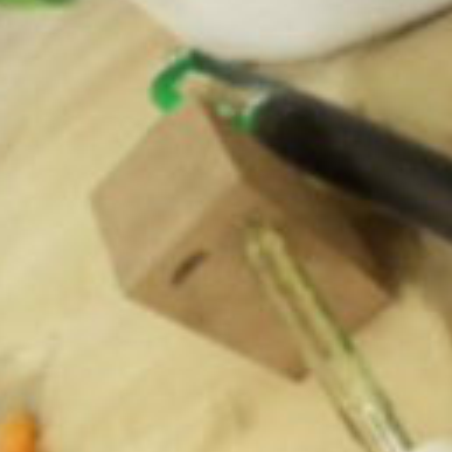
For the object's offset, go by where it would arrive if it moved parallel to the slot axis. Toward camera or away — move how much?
7.8 mm away from the camera.
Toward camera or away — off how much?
7.8 mm toward the camera.
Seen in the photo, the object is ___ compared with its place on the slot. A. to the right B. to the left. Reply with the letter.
A
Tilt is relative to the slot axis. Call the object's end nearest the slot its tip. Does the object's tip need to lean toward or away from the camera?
It needs to lean away from the camera.
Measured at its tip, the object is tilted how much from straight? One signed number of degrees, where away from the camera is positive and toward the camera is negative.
-11.2°
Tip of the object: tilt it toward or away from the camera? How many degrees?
Away, 11.2°
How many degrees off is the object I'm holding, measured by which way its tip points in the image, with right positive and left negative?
-4.5°
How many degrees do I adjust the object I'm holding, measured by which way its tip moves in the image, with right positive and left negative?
4.5°
